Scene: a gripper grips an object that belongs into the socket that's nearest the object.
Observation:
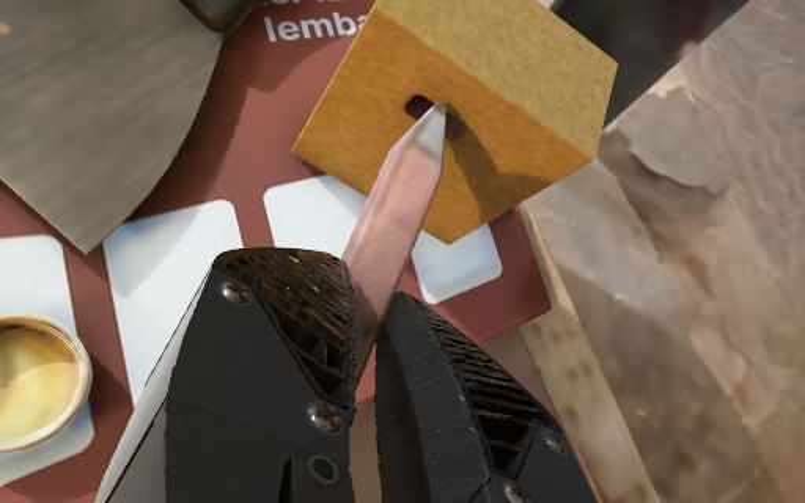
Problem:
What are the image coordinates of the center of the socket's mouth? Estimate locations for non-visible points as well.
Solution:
(434, 117)
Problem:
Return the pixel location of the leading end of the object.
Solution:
(441, 104)
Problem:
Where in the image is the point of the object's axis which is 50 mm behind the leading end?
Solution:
(379, 248)
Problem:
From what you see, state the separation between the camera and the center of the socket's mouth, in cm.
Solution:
18.1 cm
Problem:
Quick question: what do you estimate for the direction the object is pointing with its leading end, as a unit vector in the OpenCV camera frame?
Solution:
[0.36, -0.87, 0.35]
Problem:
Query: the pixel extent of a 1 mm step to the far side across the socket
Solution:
2.1
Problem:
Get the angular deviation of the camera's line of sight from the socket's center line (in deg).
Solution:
50 deg
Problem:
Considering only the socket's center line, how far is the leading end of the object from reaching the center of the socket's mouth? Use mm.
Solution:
3.5 mm
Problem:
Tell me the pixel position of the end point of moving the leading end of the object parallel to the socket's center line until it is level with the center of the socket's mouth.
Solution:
(444, 96)
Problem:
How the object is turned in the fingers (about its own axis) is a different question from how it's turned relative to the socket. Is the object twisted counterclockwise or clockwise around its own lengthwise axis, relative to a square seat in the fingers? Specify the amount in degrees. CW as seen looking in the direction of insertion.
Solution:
clockwise, 4 deg
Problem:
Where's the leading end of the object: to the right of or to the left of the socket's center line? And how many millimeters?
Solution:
right, 0.3 mm
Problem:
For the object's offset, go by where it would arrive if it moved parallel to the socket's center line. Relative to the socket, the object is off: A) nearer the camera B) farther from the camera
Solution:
A
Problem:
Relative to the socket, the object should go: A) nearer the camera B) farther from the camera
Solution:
B
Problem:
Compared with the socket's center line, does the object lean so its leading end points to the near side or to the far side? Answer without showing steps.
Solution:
near side
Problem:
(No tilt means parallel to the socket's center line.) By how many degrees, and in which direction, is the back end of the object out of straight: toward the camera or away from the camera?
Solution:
6°, away from the camera
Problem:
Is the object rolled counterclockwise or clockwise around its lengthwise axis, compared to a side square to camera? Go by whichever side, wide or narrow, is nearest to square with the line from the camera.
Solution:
clockwise
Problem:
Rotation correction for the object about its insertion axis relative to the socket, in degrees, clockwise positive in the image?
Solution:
-6
